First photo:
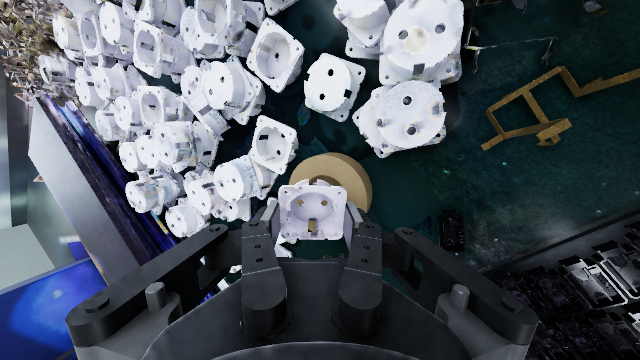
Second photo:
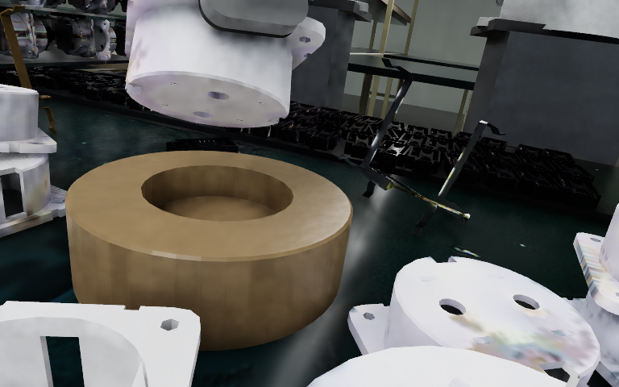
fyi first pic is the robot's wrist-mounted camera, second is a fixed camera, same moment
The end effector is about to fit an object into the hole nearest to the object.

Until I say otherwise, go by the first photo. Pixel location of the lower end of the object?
(312, 201)

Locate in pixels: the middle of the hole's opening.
(324, 197)

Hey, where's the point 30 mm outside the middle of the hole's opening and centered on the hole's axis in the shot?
(309, 209)

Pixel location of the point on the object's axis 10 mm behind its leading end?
(312, 208)

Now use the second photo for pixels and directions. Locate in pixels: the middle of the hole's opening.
(220, 188)

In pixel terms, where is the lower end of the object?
(210, 106)

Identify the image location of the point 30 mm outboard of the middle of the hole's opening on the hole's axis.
(226, 82)

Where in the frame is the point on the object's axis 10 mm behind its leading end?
(214, 69)

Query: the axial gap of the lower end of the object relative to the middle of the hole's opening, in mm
23.7

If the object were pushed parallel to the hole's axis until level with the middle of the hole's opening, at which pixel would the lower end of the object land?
(206, 190)

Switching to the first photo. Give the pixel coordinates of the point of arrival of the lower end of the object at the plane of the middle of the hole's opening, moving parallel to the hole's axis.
(323, 193)

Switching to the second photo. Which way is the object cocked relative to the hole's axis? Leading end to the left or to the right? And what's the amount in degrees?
4 degrees left

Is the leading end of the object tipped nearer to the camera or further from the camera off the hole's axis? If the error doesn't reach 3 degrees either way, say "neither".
nearer

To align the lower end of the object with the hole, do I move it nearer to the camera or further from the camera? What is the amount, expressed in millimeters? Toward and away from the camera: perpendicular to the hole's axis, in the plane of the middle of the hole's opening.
1.3 mm further

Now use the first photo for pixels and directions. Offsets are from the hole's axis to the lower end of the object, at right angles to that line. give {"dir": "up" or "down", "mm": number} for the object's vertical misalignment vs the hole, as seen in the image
{"dir": "up", "mm": 4.0}

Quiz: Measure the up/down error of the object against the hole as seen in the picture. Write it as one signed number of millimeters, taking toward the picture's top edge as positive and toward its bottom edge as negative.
+4.0 mm
